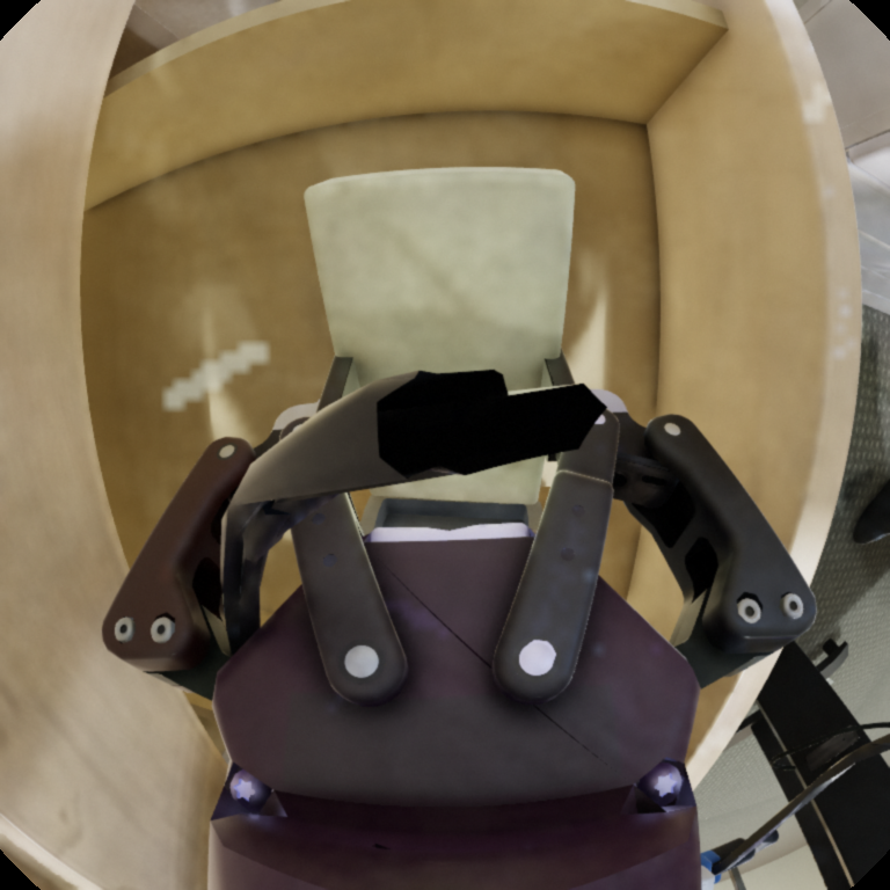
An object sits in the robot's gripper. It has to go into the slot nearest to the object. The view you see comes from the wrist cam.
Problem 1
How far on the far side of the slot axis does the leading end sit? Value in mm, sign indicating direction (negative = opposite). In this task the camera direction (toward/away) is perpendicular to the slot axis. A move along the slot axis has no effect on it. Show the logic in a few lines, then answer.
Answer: Leading end at [454, 481], slot at [451, 522]
Gap along the axis ≈ 22.0 mm
Pushed straight in, it lands at [456, 515]
Its miss has a component of 6.0 px further from the camera
Scale that way ≈ 1.75 px/mm
Offset = 6.0 / 1.75 = 3.4 mm
=> 3.4
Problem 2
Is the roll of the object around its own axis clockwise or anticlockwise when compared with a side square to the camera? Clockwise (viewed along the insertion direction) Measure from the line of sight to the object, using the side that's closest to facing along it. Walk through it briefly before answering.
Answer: Across its leading end, its midline runs from [376, 476] to [536, 485]
Square to the camera, that would run from [374, 484] to [534, 476]
So it's rolled about 8° clockwise
=> clockwise
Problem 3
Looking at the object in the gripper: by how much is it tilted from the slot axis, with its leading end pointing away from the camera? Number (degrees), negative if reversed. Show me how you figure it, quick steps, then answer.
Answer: Leading end at [454, 481]
50 mm back along its center line: [449, 377]
If it were straight, that would be at [449, 373]
The difference has a component of 3.4 px nearer to the camera
At about 1.57 px/mm, that's 3.4 / 1.57 = 2.2 mm
Its back end leans asin(2.2 / 50) = 3° that way, so its leading end points further from the camera
=> 3
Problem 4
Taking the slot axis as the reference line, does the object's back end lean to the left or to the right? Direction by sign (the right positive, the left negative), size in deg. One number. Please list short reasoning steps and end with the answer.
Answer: Leading end at [454, 481]
50 mm back along its center line: [449, 377]
If it were straight, that would be at [449, 373]
The difference has a component of 0.1 px to the right
At about 3.07 px/mm, that's 0.1 / 3.07 = 0.0 mm
Its back end leans asin(0.0 / 50) = 0° that way
=> 0
